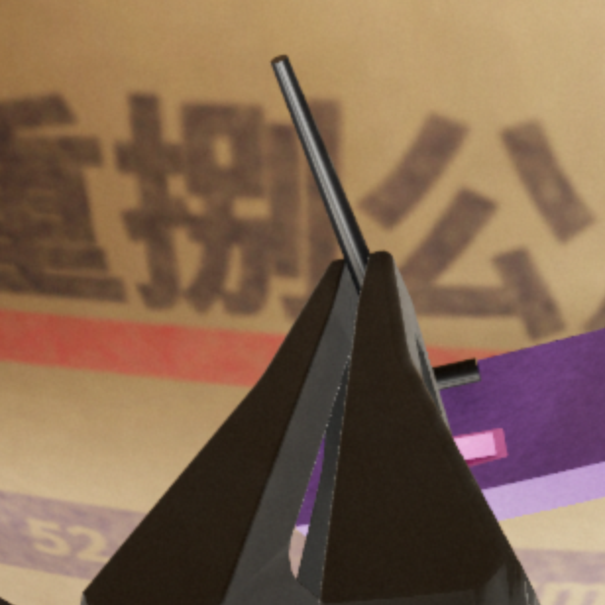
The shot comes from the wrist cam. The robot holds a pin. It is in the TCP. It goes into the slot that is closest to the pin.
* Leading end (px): (411, 392)
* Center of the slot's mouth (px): (429, 459)
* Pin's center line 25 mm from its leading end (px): (374, 298)
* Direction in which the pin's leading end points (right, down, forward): [0.30, 0.74, 0.61]
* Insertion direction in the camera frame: [0.33, 0.53, 0.78]
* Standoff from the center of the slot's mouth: 24.6 mm
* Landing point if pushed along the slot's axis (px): (442, 441)
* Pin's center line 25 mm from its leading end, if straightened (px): (370, 328)
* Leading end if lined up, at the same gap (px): (396, 412)

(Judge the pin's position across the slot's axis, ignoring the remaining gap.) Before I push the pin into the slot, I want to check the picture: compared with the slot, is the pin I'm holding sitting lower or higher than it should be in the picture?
higher

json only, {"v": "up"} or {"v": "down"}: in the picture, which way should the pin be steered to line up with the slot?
{"v": "down"}

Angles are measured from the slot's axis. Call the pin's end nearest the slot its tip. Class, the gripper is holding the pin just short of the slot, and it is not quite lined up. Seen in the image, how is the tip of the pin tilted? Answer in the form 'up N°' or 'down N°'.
down 16°

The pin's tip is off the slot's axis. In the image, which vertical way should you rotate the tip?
Up

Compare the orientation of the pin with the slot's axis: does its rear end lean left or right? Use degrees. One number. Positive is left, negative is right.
-1

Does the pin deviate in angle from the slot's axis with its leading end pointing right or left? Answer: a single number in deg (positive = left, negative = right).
1

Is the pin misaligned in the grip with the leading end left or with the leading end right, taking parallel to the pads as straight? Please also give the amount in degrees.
0 deg
